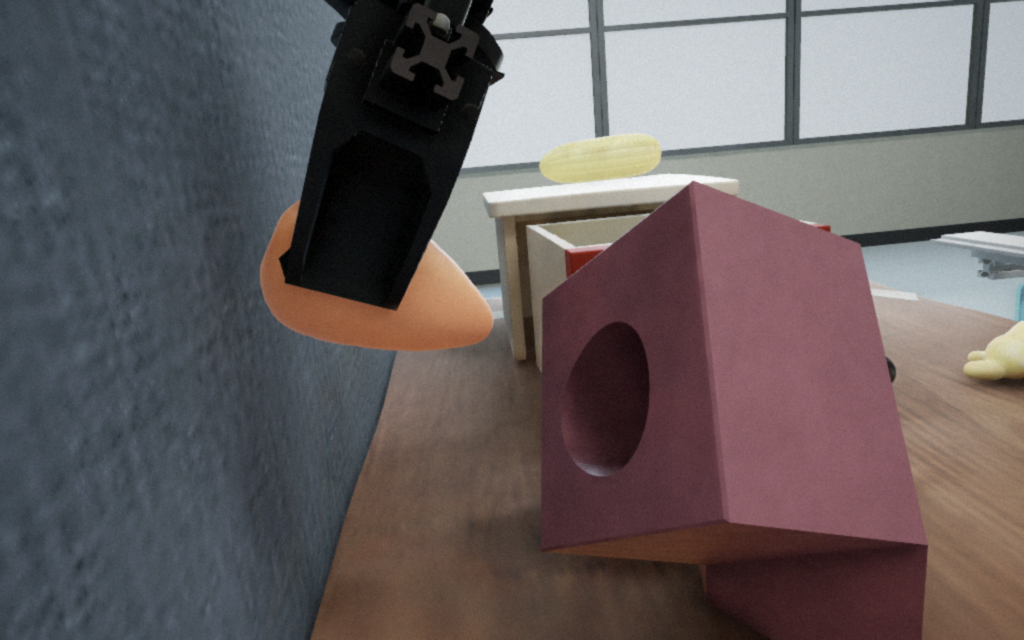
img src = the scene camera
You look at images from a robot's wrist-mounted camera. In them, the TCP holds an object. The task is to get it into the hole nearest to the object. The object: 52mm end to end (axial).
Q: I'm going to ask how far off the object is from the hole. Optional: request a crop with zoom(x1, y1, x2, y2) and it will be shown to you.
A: zoom(230, 60, 810, 640)
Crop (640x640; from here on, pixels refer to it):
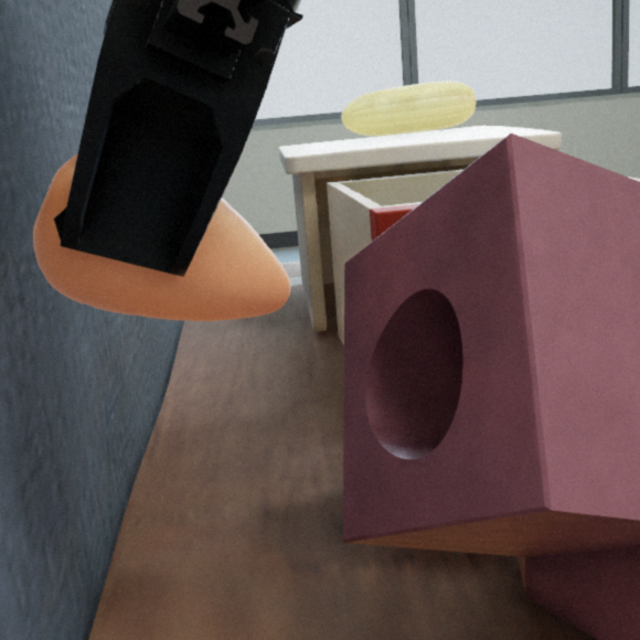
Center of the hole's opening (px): [411, 374]
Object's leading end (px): [287, 296]
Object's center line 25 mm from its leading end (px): [179, 253]
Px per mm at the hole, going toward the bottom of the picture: 4.8
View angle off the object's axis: 70.1 deg
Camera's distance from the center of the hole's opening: 15.5 cm
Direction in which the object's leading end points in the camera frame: [0.86, 0.35, 0.36]
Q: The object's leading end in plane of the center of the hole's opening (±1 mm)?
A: No
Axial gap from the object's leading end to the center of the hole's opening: 24.0 mm
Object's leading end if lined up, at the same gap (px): [307, 354]
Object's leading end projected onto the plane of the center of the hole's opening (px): [382, 318]
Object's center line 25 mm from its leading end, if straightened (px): [175, 270]
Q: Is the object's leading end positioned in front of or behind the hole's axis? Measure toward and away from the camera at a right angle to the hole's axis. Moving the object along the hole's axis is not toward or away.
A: Behind
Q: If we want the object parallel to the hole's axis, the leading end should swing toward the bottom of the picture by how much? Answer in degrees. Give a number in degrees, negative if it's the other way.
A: -8.4
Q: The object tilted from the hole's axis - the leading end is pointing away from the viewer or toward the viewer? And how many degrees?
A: 1.9 deg toward
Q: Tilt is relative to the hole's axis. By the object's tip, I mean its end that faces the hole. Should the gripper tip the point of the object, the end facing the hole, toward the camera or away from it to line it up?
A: Away from it
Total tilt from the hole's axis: 8.6 deg
